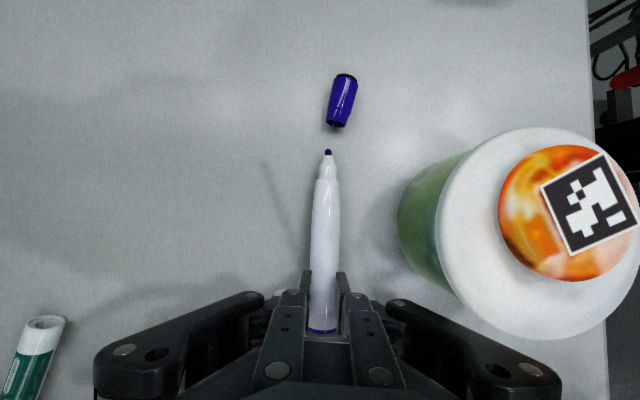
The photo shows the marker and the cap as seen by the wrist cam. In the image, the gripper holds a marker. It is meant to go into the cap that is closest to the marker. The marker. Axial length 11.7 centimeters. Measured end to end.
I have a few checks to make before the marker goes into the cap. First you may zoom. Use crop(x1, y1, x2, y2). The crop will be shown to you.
crop(270, 100, 370, 200)
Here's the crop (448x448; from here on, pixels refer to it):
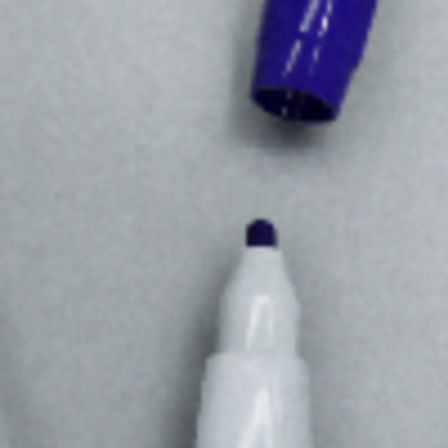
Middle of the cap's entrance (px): [293, 105]
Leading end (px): [260, 221]
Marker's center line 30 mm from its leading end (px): [253, 413]
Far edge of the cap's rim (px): [290, 119]
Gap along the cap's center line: 1.95 cm
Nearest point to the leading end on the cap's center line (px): [263, 225]
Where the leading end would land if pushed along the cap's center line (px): [291, 100]

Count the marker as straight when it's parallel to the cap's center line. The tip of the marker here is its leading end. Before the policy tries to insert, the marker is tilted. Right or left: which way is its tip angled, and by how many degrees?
Left, 12 degrees

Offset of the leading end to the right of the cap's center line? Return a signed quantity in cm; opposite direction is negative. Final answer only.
-0.05

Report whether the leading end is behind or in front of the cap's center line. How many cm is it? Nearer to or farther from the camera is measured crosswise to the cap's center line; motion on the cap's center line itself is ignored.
In front, 0.20 cm

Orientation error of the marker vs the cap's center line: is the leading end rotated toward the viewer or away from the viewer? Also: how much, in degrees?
Away, 5°
